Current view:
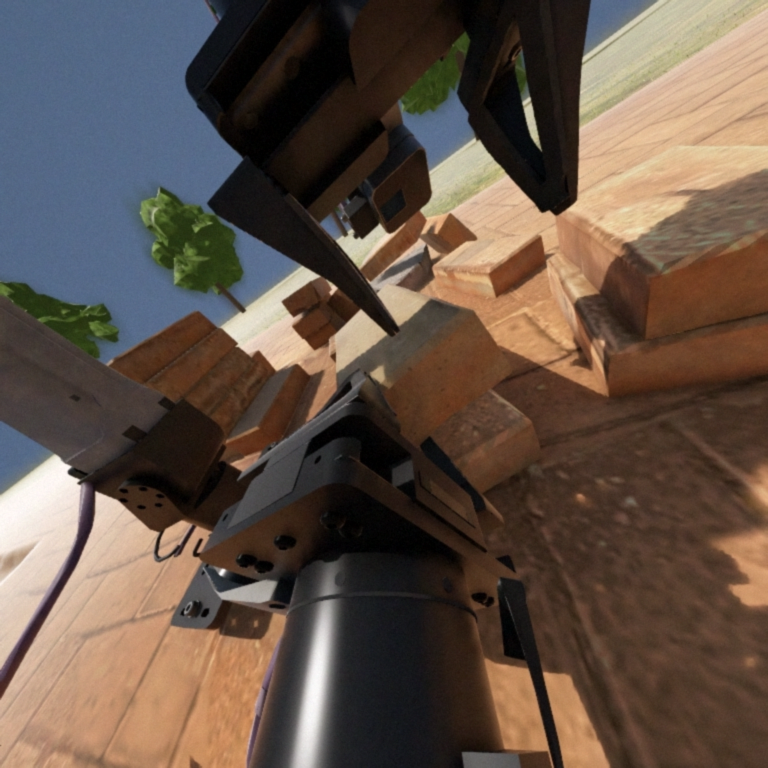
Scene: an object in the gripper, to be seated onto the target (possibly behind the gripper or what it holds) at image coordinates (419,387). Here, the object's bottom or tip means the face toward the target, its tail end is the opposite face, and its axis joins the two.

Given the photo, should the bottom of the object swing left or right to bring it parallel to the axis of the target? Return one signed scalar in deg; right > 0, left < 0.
-9.4
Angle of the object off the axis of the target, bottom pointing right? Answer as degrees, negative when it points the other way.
9.4
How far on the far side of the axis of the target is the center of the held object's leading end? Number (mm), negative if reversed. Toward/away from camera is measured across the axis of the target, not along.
0.6
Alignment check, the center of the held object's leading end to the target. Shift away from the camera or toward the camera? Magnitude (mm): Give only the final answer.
toward, 0.6 mm
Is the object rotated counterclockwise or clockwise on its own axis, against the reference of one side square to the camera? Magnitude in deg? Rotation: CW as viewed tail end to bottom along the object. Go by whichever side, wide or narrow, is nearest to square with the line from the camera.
clockwise, 3.2 deg
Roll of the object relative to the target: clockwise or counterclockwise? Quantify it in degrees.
clockwise, 0.8 deg
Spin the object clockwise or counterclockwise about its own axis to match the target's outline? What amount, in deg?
counterclockwise, 0.8 deg
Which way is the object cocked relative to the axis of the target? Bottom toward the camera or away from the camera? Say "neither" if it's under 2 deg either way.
toward
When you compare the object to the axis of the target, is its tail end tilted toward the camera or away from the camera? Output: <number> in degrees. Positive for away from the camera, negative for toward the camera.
3.5
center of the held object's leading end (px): [405, 364]
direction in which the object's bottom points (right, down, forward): [0.65, 0.61, 0.45]
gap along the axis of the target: 33.4 mm
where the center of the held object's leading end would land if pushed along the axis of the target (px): [420, 386]
